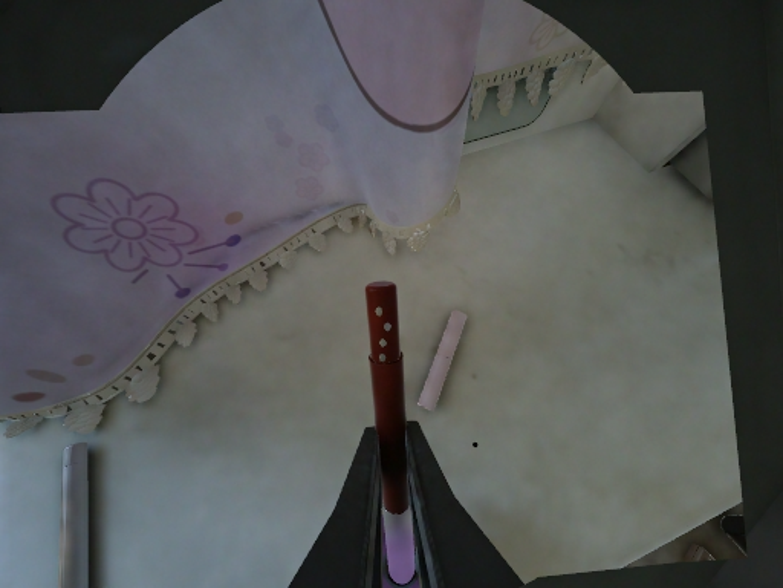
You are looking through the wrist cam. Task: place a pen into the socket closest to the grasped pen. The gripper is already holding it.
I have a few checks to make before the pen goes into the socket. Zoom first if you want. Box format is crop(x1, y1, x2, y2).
crop(320, 428, 480, 588)
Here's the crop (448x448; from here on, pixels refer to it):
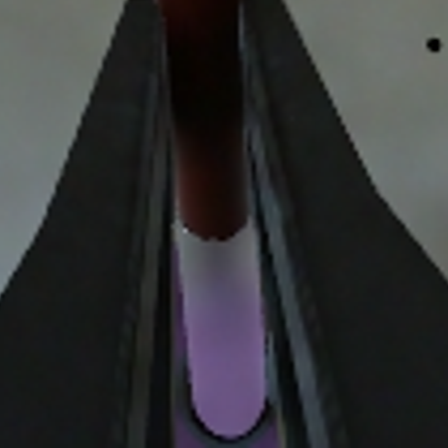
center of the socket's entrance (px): [228, 382]
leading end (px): [229, 389]
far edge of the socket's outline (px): [223, 330]
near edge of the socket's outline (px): [233, 442]
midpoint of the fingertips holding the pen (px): [201, 14]
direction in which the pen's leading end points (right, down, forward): [0.06, 0.96, 0.28]
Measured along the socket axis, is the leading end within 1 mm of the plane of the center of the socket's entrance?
no
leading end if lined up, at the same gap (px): [226, 366]
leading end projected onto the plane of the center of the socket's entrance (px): [230, 406]
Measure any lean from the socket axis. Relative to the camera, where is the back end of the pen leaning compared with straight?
Toward the camera
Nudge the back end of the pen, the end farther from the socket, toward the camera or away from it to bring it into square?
Away from it
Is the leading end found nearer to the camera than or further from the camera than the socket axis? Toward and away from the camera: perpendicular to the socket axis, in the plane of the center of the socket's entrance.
nearer
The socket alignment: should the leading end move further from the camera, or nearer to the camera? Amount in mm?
3.1 mm further
